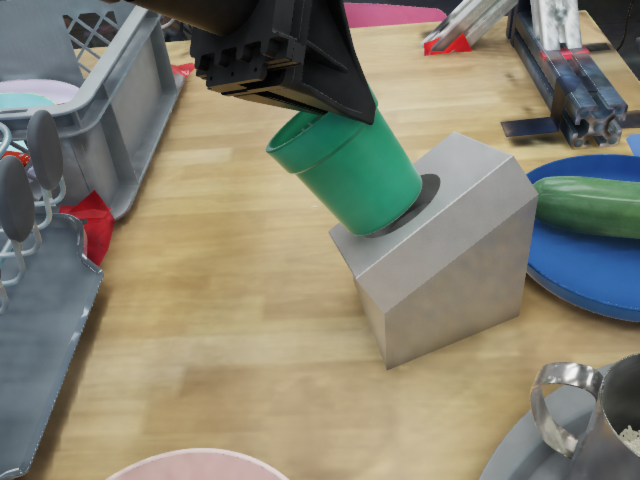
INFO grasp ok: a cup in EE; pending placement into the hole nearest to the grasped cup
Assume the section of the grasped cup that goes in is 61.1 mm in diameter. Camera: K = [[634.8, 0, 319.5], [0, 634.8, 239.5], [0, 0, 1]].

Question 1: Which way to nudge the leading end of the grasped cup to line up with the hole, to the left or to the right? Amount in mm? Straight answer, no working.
7.3 mm right
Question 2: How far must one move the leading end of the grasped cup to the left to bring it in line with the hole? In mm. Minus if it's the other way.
-7.3
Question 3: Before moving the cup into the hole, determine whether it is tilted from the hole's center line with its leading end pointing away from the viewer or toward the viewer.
Toward
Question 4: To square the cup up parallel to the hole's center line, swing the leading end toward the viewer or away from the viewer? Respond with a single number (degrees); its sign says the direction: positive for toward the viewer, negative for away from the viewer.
-2
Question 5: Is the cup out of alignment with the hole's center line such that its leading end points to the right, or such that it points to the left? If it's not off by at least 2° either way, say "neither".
neither
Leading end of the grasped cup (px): [387, 208]
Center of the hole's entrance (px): [399, 205]
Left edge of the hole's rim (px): [361, 233]
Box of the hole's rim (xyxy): [360, 173, 440, 238]
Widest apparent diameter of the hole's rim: 96 px
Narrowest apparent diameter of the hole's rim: 36 px
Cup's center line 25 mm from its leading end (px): [365, 179]
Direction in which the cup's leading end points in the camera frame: [0.61, 0.73, 0.31]
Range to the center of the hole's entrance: 41.6 cm
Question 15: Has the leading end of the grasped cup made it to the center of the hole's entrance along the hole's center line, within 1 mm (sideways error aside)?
Yes
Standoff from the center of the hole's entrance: 0.9 mm
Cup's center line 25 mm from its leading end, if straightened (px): [365, 179]
